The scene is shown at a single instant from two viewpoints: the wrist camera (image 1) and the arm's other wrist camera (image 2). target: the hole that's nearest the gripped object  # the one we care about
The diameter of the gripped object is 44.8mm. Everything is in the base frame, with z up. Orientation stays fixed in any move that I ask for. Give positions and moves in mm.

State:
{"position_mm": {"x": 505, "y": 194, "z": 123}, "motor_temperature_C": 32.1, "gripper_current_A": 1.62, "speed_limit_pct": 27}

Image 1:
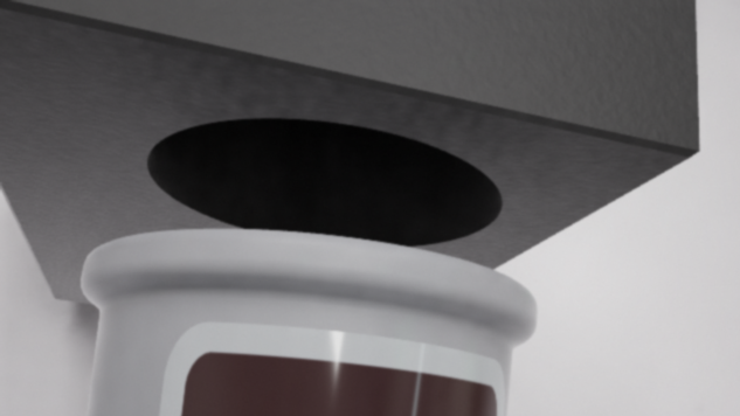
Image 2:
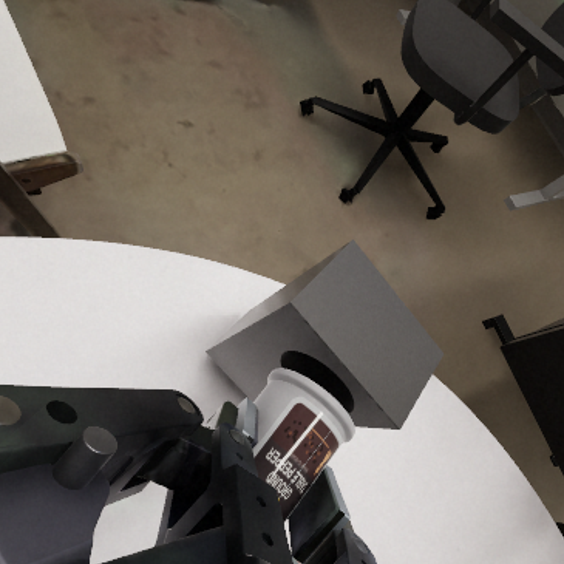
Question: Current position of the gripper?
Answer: {"x": 505, "y": 194, "z": 123}
